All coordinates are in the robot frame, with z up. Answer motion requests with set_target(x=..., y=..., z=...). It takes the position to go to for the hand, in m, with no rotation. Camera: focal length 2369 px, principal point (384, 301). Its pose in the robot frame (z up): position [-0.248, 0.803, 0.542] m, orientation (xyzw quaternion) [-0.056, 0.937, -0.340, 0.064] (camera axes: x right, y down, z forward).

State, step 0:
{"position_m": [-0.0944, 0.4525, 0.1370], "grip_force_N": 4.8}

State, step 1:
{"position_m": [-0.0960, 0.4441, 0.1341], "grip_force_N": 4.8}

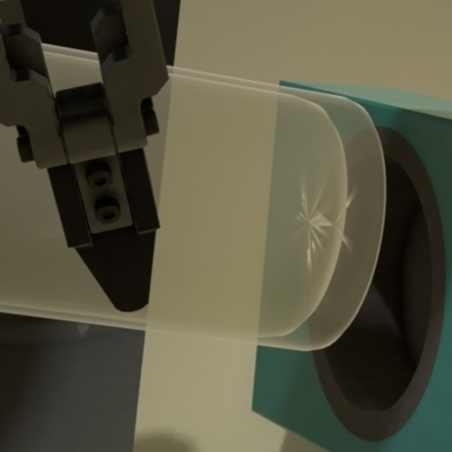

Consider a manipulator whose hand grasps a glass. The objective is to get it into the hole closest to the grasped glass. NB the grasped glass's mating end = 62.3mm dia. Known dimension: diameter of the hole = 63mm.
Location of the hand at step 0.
[-0.0944, 0.4525, 0.1370]
